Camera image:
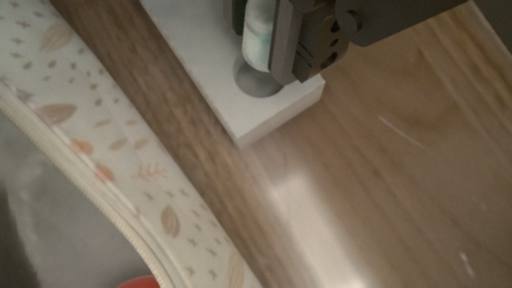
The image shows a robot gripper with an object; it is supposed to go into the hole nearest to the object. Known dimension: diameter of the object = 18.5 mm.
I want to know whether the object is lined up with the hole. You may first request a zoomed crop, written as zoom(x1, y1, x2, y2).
zoom(170, 0, 320, 150)
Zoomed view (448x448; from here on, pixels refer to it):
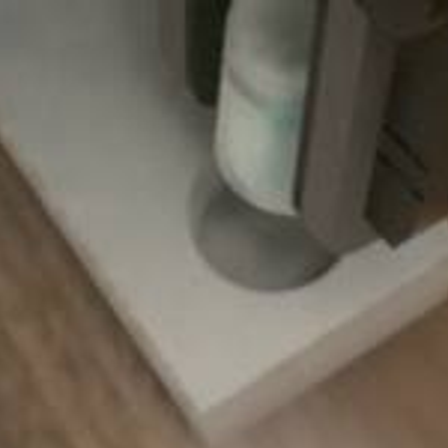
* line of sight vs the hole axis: 20 deg
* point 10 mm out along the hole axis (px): (270, 178)
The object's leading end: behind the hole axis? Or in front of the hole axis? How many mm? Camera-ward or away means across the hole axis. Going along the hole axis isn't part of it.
behind, 4.0 mm
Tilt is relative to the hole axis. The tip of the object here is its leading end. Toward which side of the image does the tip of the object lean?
Left
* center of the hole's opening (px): (271, 211)
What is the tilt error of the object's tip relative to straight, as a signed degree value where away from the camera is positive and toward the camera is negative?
-16°
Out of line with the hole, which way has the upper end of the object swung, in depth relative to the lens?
Away from the lens
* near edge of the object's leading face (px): (301, 216)
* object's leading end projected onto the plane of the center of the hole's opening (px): (298, 177)
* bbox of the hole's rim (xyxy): [186, 131, 357, 292]
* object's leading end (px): (298, 147)
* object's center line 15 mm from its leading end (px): (305, 54)
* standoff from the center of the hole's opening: 8.8 mm
